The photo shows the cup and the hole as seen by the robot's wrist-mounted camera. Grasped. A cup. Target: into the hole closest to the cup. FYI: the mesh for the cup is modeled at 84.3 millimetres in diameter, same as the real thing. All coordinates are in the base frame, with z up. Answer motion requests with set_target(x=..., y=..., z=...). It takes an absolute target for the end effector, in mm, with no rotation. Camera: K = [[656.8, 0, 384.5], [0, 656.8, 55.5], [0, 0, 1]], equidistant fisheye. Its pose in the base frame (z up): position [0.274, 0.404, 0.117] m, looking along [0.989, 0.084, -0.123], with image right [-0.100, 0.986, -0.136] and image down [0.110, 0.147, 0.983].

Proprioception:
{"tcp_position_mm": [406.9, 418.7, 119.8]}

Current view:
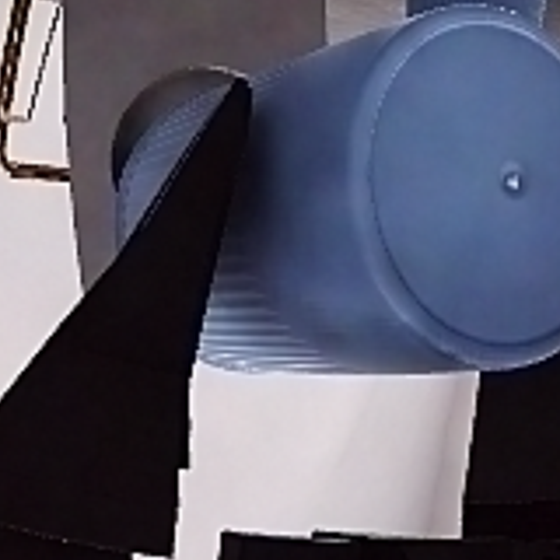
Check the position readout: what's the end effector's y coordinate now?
418.7 mm
